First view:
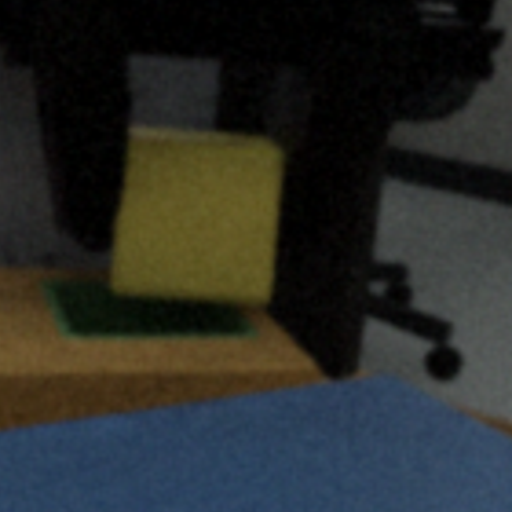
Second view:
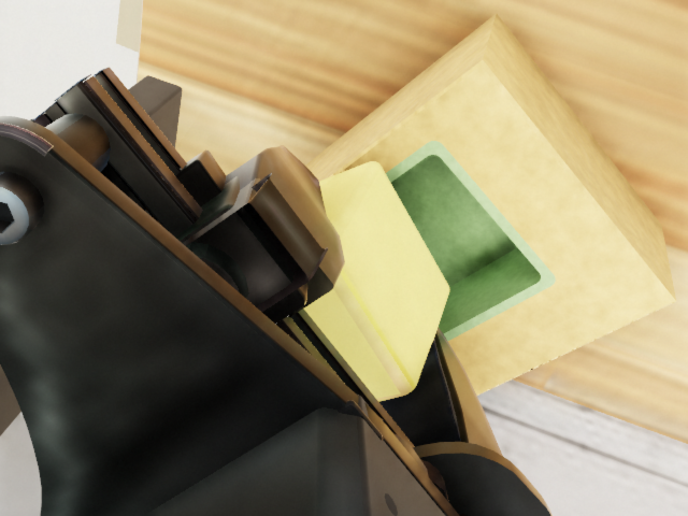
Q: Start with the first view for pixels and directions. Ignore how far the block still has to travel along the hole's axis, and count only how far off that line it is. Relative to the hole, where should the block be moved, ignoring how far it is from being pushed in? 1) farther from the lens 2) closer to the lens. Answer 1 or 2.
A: 2

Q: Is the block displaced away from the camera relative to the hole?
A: Yes

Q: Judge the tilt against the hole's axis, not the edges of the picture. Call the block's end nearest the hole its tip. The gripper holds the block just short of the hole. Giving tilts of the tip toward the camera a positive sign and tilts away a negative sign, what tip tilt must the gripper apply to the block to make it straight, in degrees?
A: -5°

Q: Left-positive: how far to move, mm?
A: 8.2 mm
